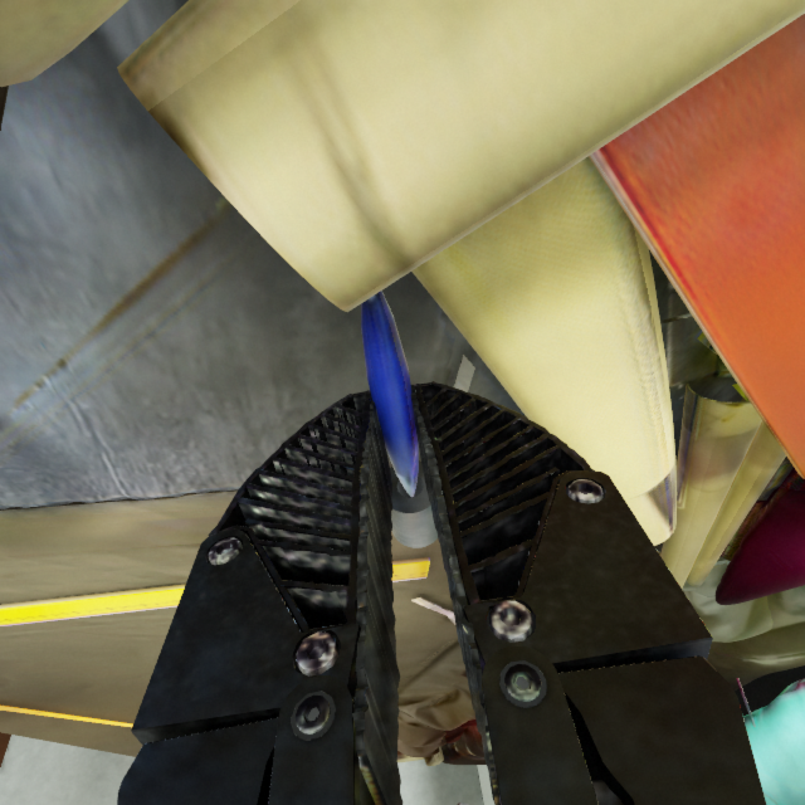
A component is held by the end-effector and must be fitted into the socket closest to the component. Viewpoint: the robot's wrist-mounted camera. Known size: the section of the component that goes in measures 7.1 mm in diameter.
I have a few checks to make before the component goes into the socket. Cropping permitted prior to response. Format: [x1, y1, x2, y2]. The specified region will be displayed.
[340, 450, 470, 580]
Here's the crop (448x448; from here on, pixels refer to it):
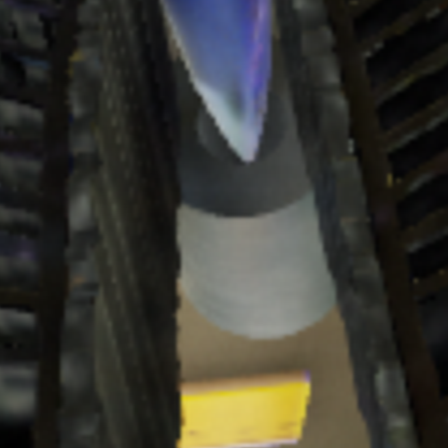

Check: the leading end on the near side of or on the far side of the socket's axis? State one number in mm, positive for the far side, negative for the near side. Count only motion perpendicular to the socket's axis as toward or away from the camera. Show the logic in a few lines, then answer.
Leading end at [248, 155], socket at [242, 121]
Gap along the axis ≈ 4.2 mm
Pushed straight in, it lands at [251, 175]
Its miss has a component of 54.7 px to the near side
Scale that way ≈ 9.47 px/mm
Offset = 54.7 / 9.47 = 5.8 mm
=> -5.8

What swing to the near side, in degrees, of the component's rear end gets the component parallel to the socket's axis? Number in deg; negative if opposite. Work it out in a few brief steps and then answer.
Leading end at [248, 155]
20 mm back along its center line: [227, 48]
If it were straight, that would be at [228, 44]
The difference has a component of 3.7 px to the near side
At about 10.46 px/mm, that's 3.7 / 10.46 = 0.4 mm
Its rear end leans asin(0.4 / 20) = 1° that way, so its leading end points to the far side
=> -1
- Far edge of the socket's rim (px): [235, 82]
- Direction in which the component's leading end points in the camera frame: [0.10, 0.60, 0.79]
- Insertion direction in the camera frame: [0.10, 0.61, 0.78]
